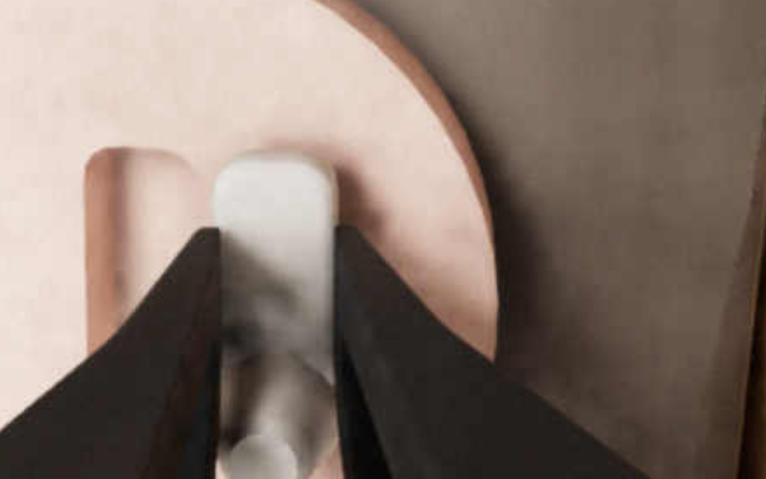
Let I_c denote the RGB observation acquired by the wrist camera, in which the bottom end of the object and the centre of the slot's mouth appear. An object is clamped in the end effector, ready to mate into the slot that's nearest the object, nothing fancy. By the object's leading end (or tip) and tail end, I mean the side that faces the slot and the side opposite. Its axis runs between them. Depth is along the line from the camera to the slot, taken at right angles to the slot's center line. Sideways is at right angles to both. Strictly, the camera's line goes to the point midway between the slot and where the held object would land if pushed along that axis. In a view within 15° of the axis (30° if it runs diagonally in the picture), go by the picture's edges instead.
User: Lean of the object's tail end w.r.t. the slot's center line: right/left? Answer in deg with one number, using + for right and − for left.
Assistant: 5

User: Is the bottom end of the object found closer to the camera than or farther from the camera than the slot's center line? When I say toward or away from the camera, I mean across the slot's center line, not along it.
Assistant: closer

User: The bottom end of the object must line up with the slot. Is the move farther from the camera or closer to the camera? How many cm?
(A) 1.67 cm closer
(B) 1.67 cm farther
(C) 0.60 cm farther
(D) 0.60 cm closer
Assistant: B

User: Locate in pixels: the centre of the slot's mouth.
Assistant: (144, 294)

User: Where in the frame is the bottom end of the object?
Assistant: (281, 299)

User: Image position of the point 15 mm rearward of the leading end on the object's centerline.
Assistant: (265, 350)

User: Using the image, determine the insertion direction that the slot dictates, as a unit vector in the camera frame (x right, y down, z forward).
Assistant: [0.20, -0.18, 0.96]

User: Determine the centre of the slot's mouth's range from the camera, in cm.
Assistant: 14.0 cm

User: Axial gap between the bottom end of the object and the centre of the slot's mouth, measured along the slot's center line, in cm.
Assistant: 0.58 cm

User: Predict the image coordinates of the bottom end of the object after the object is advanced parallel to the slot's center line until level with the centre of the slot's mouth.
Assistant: (289, 282)
